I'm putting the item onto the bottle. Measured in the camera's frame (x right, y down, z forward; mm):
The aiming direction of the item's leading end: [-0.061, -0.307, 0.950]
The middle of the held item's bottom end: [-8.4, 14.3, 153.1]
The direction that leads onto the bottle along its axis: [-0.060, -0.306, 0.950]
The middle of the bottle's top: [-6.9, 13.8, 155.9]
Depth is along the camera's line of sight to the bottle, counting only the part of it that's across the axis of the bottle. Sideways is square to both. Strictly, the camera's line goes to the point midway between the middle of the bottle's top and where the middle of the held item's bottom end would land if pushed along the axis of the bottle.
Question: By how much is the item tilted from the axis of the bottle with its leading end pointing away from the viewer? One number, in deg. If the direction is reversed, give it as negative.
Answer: 0
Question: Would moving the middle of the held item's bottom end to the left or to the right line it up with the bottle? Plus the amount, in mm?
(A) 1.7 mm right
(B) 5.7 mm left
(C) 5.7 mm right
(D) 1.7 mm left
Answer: A
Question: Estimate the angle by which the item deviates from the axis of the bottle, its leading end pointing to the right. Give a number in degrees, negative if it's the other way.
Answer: 0
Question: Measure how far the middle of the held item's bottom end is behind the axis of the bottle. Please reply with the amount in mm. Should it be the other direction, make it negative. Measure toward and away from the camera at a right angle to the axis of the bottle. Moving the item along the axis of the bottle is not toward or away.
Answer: -0.5
